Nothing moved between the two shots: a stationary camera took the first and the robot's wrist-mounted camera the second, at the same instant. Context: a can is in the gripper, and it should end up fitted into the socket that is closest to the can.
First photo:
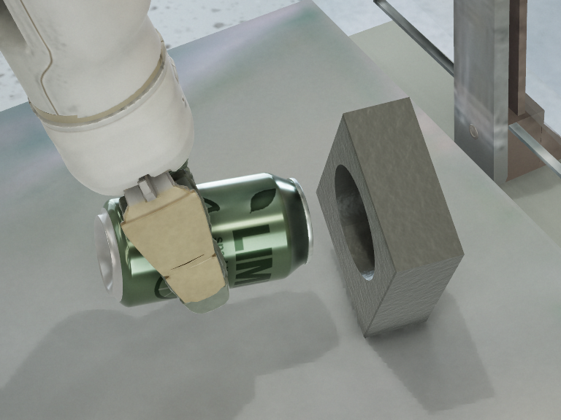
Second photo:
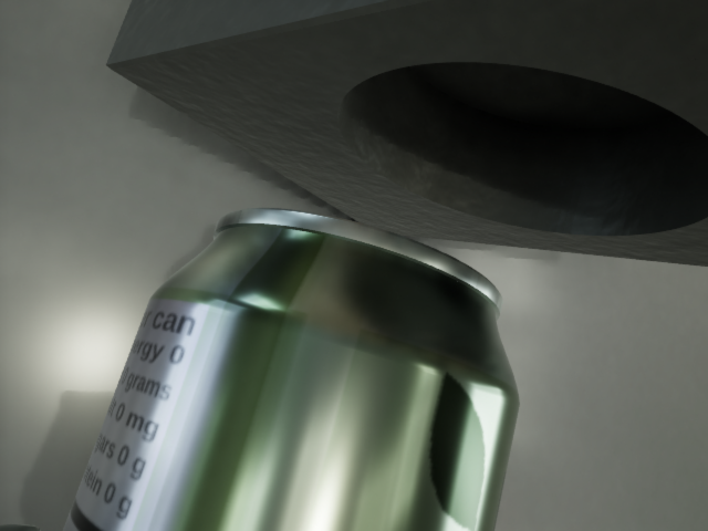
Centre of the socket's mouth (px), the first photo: x=354, y=222
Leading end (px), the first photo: x=300, y=221
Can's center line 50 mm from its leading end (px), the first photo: x=219, y=235
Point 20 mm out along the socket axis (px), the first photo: x=322, y=230
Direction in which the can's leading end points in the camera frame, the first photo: [0.96, -0.17, 0.24]
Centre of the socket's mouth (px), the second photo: x=515, y=169
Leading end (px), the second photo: x=358, y=268
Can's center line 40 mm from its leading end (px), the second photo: x=294, y=491
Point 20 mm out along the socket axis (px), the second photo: x=488, y=268
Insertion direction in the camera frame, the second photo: [0.29, -0.94, 0.16]
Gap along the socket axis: 27.1 mm
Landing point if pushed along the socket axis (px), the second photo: x=398, y=135
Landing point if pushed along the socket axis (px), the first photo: x=342, y=210

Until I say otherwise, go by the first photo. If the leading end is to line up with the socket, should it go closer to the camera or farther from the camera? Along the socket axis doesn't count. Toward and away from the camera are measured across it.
Closer

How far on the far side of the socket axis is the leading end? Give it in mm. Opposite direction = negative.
21.5

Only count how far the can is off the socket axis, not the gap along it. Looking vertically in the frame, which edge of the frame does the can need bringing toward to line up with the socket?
The bottom edge

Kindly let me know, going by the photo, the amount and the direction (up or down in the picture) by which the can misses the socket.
Up, 8.9 mm

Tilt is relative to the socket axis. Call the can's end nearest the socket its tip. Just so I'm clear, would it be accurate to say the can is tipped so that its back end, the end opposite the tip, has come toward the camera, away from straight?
Yes
